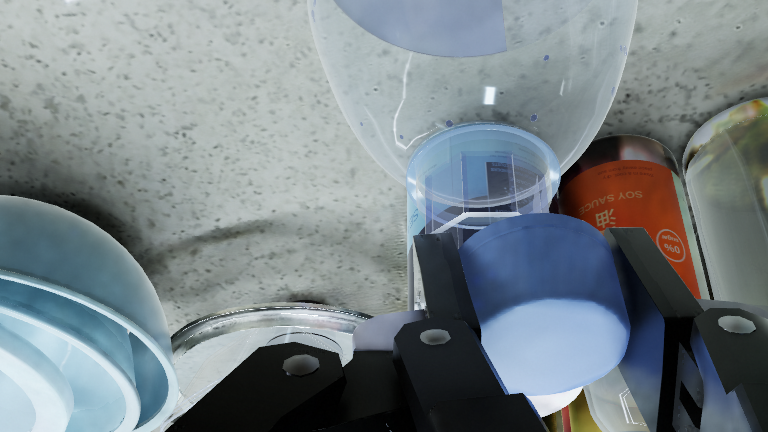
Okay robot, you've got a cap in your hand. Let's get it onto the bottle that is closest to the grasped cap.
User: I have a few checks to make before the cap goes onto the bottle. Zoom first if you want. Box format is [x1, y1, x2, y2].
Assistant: [310, 32, 710, 432]
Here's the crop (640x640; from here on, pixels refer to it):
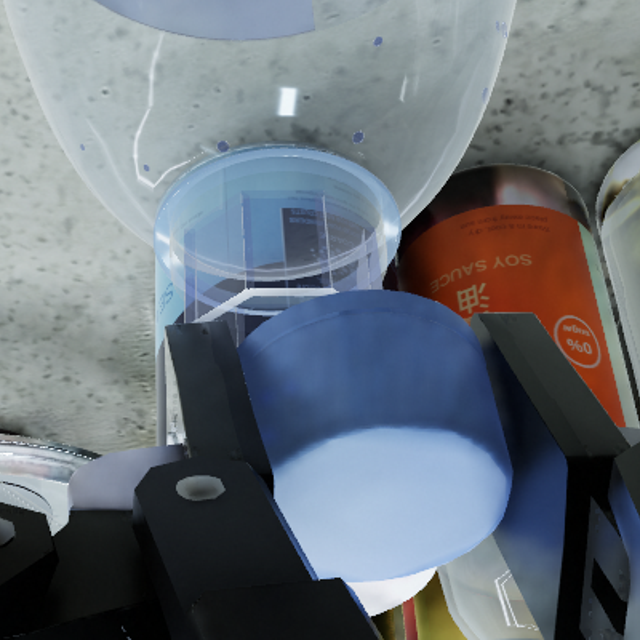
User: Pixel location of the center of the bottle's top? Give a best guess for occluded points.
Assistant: x=283, y=350
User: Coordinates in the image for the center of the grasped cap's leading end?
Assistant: x=352, y=379
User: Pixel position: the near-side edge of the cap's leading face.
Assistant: x=345, y=289
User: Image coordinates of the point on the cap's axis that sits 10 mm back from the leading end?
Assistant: x=365, y=447
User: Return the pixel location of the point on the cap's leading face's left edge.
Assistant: x=222, y=395
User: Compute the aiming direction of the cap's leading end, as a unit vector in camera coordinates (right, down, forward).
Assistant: [-0.03, -0.71, 0.70]
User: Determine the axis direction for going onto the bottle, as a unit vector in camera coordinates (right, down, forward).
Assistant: [0.02, -0.78, 0.62]
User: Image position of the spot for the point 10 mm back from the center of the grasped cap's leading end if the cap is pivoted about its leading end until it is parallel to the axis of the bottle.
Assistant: x=359, y=452
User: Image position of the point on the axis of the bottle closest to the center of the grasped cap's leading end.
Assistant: x=285, y=375
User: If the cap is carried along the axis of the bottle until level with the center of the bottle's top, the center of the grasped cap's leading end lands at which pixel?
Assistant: x=349, y=354
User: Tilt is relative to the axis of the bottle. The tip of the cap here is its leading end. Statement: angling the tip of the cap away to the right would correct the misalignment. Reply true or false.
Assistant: true
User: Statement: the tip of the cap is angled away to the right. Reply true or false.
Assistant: false
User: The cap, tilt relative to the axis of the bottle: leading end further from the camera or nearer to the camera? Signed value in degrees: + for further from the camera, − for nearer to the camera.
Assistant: 5.4
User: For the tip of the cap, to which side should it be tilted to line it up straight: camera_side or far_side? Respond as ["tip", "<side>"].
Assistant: ["tip", "camera_side"]
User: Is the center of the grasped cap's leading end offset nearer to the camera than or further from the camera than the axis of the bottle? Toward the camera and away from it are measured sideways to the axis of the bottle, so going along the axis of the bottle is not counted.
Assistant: Further
